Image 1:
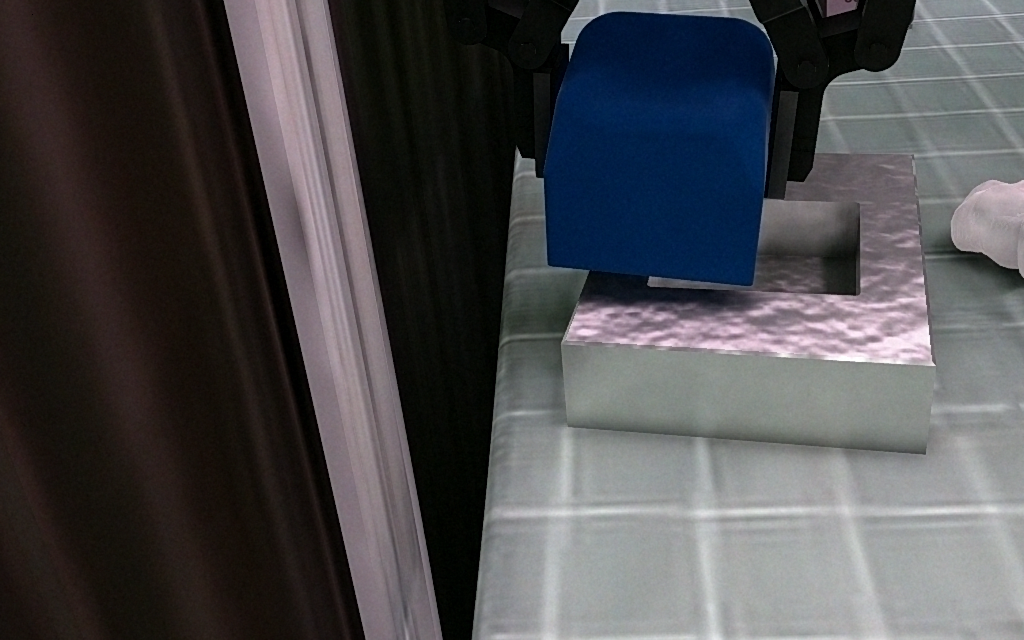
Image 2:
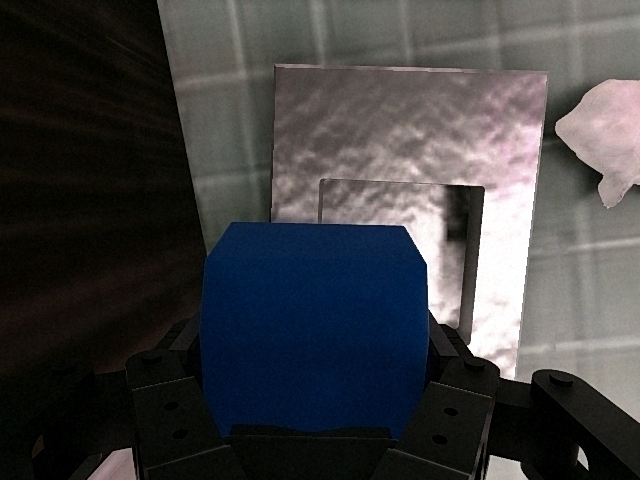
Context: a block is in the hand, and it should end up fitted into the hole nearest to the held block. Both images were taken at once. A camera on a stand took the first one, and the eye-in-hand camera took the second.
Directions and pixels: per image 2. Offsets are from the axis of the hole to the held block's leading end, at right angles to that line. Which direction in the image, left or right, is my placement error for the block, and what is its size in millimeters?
Left, 31.2 mm
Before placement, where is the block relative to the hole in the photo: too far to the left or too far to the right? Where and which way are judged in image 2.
It's too far to the left.
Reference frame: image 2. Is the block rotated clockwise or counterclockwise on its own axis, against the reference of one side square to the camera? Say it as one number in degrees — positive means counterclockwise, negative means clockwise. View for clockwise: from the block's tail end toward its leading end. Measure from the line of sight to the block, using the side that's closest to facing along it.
1
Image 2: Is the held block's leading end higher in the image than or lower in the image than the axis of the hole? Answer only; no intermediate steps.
lower
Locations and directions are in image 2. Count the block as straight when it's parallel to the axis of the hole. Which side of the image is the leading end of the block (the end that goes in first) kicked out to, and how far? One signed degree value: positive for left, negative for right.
4°
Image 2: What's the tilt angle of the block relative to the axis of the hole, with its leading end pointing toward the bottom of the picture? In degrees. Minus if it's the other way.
-12
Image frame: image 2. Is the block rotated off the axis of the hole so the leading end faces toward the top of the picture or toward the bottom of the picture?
up
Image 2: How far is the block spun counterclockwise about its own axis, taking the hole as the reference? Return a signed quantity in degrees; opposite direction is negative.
1
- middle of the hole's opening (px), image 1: (758, 242)
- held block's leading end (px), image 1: (660, 212)
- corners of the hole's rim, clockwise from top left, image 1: (673, 197), (859, 202), (860, 295), (646, 286)
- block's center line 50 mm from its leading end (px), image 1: (666, 79)
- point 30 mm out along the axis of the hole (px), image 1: (760, 160)
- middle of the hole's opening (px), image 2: (395, 262)
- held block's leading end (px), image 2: (316, 303)
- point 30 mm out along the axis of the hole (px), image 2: (402, 278)
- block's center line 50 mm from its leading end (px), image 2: (313, 386)
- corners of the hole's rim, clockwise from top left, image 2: (319, 178), (485, 186), (470, 346), (312, 334)
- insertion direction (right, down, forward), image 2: [0.09, -0.12, 0.99]
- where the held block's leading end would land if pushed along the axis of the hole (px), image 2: (320, 292)
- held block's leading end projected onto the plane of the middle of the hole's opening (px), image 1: (661, 259)
